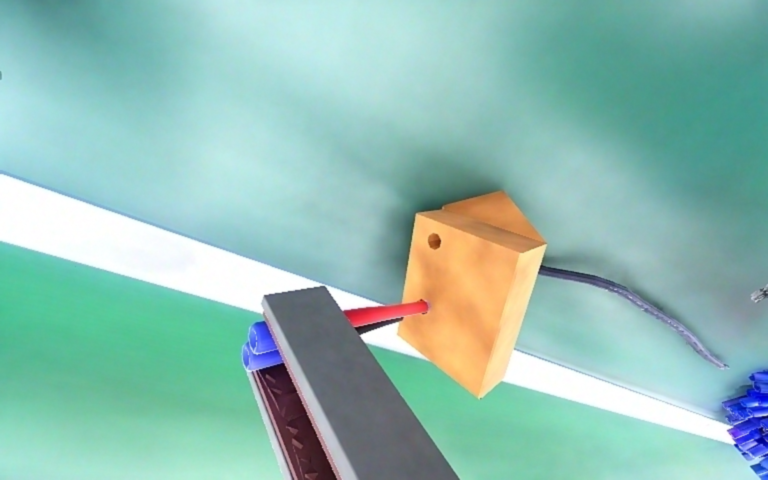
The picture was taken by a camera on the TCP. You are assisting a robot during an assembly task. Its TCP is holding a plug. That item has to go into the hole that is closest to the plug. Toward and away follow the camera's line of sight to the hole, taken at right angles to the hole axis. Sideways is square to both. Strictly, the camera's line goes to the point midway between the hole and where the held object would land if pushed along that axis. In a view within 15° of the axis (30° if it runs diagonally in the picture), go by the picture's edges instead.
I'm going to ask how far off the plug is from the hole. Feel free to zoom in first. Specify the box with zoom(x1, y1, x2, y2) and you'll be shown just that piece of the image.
zoom(370, 240, 470, 340)
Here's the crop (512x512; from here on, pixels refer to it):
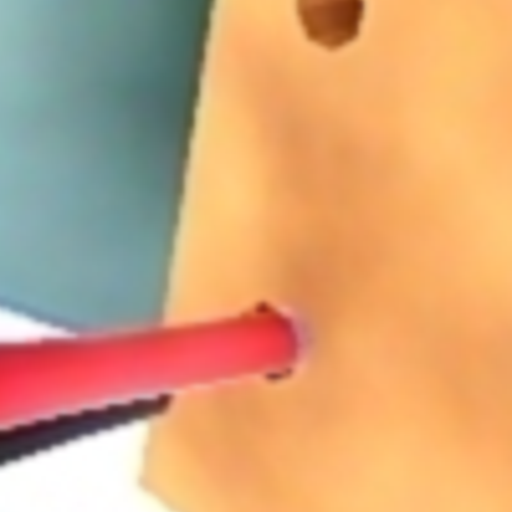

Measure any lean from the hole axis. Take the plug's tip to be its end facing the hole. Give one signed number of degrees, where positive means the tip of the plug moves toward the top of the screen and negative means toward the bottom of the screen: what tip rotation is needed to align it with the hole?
7.1

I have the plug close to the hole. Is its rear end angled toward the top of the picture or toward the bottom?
Top

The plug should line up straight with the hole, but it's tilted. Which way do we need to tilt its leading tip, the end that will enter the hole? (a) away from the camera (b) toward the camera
b

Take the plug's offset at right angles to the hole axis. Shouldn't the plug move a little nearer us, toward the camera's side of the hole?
No
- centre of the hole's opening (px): [267, 341]
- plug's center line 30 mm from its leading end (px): [41, 394]
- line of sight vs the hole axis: 46.4°
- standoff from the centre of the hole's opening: 1.6 mm
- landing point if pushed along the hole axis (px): [311, 330]
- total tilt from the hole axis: 8.1°
